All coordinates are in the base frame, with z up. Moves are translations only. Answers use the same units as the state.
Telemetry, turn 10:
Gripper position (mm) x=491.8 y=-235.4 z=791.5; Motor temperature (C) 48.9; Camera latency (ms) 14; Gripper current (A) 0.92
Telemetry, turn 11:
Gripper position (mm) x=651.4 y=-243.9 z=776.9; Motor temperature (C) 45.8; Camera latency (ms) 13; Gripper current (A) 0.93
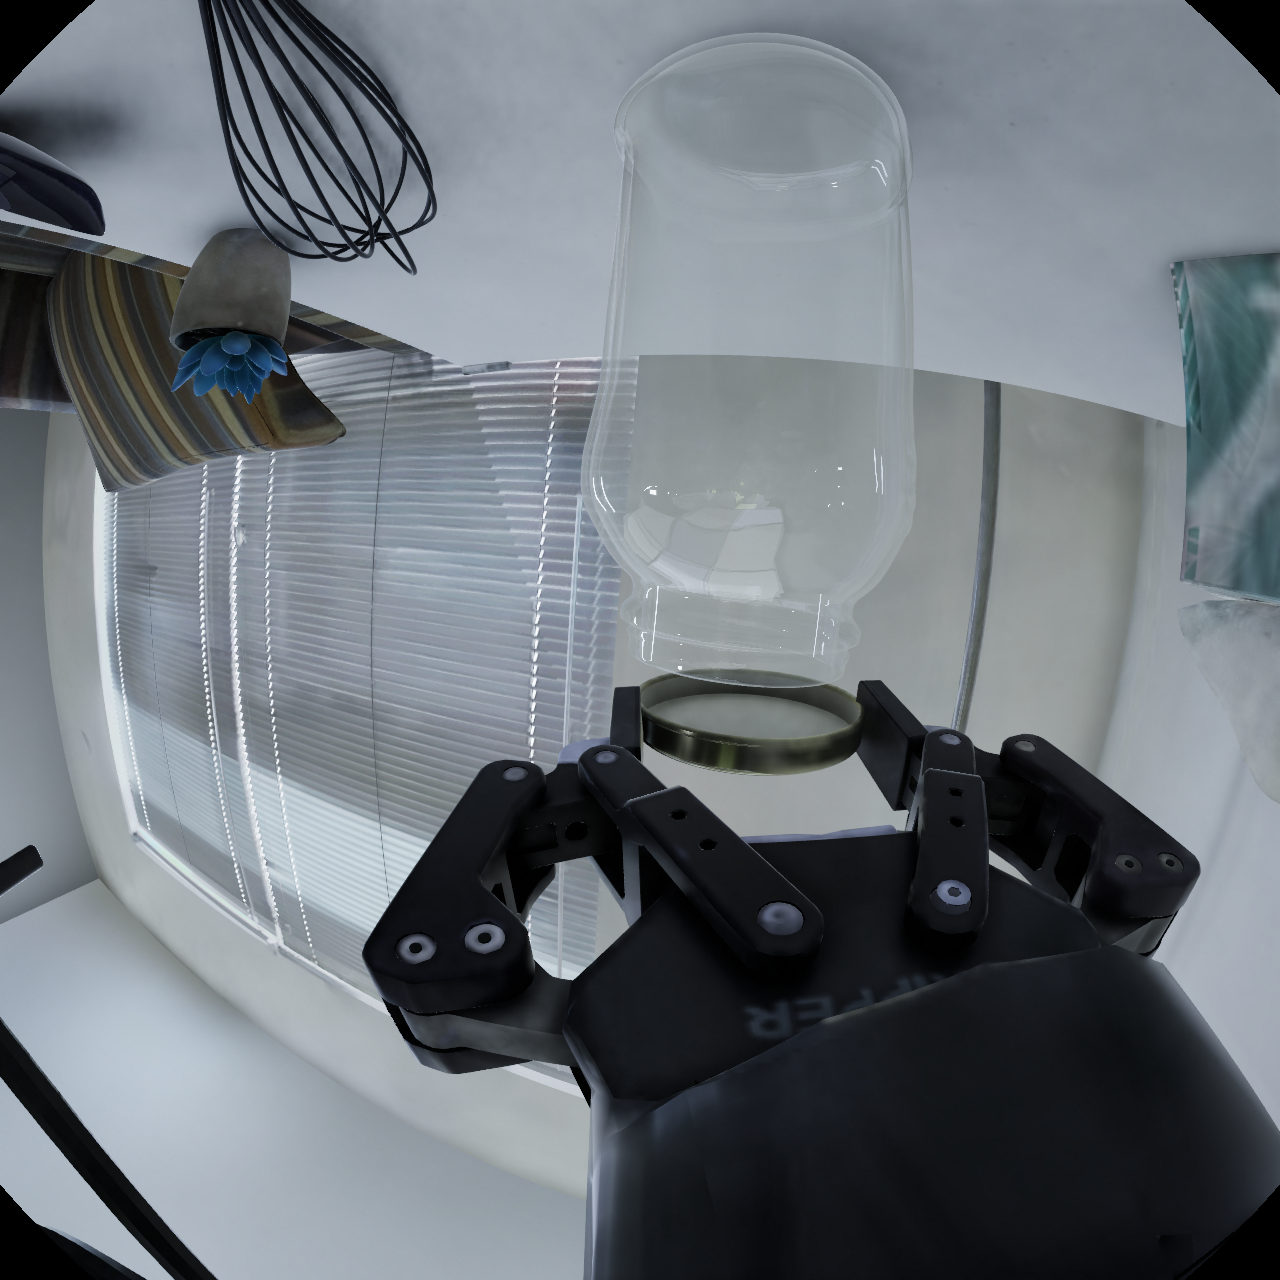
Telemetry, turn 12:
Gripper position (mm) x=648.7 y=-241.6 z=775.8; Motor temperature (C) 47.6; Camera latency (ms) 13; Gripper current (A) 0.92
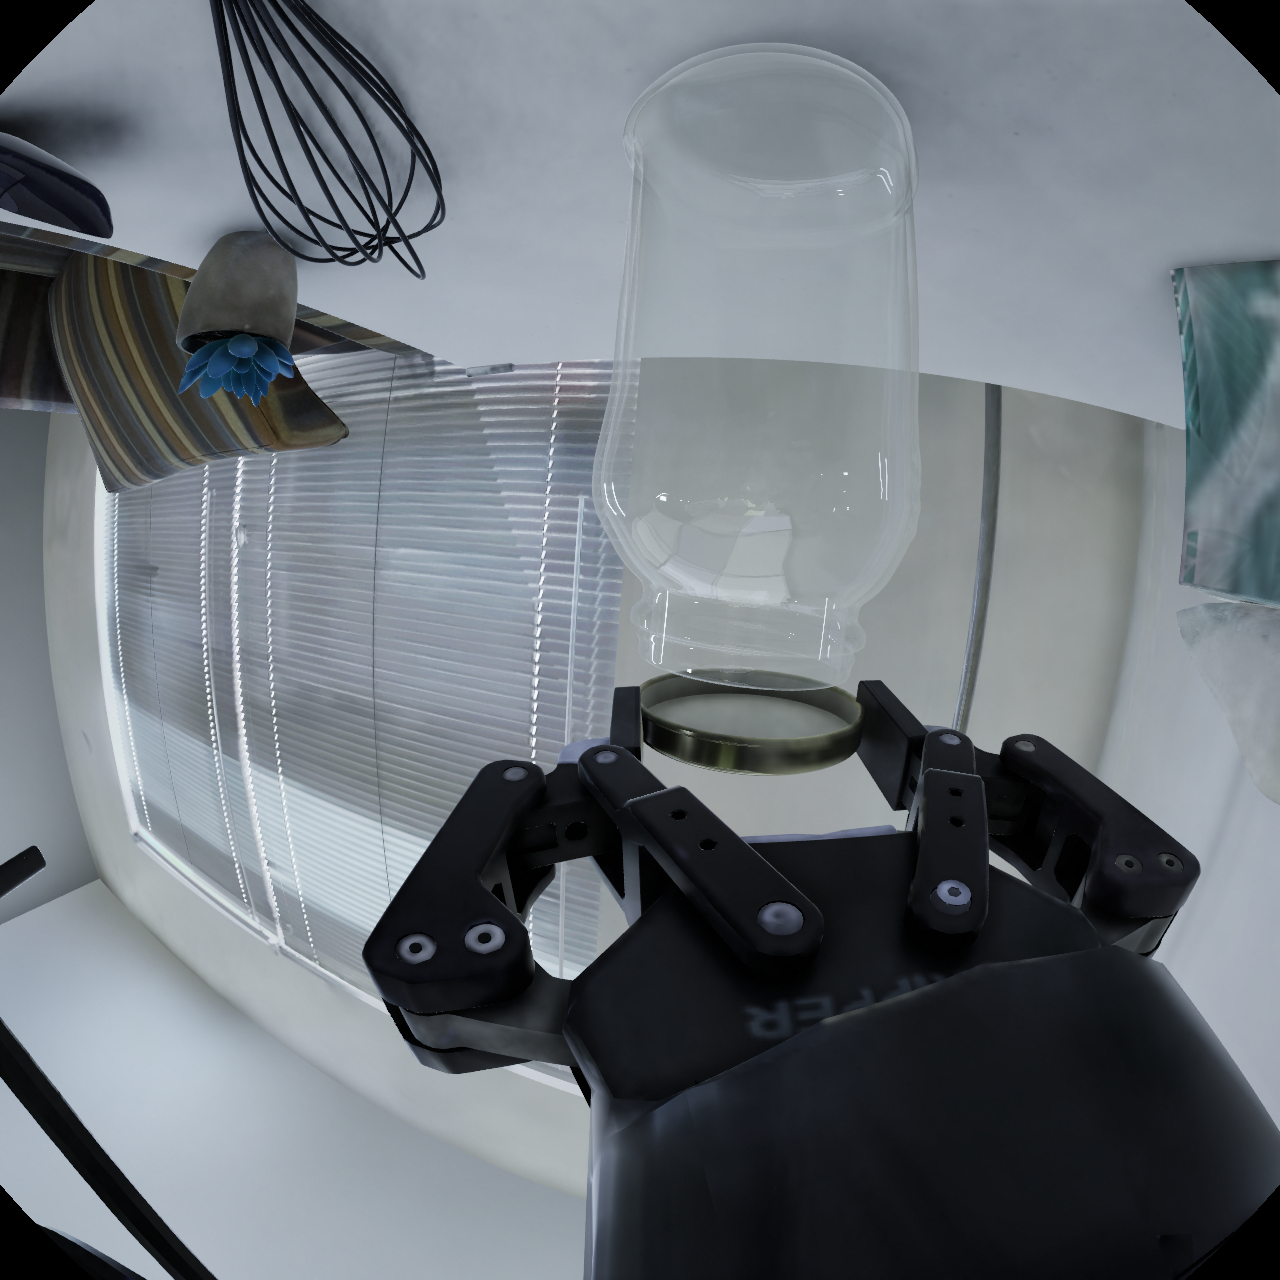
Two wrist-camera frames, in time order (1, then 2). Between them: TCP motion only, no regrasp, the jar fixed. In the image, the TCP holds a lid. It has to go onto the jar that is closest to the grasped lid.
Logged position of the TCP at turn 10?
x=491.8 y=-235.4 z=791.5
